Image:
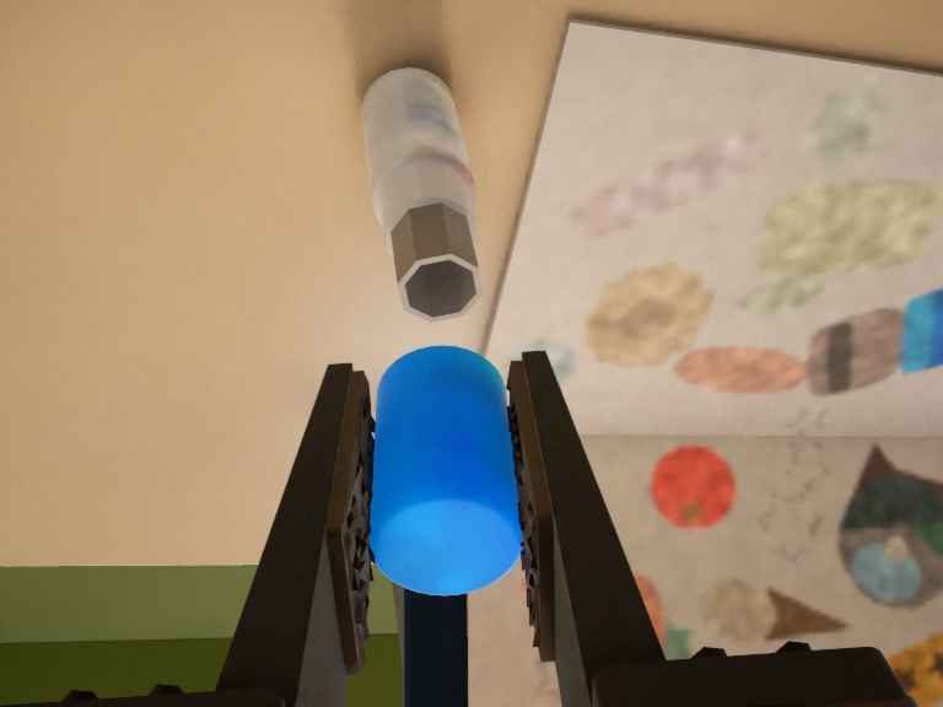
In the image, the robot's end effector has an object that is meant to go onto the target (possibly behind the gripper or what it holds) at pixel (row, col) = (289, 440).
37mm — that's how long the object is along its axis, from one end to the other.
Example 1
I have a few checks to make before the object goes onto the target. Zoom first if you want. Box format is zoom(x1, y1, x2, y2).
zoom(240, 110, 780, 650)
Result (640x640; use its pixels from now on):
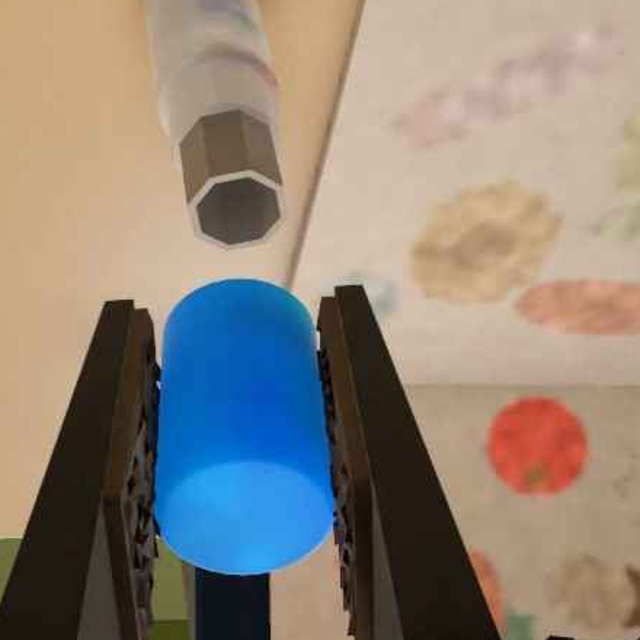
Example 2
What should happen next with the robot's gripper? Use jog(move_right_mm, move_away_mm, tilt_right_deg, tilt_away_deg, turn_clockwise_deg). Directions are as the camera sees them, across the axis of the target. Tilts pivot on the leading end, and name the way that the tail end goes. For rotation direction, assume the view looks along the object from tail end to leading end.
jog(3.5, 3.1, 4, 6, 0)
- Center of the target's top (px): (238, 211)
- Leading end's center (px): (239, 338)
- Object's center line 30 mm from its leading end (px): (244, 479)
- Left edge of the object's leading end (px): (163, 348)
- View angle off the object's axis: 39.5 degrees
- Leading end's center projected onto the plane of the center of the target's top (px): (217, 202)
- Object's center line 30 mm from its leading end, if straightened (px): (264, 492)
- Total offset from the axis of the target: 5 mm
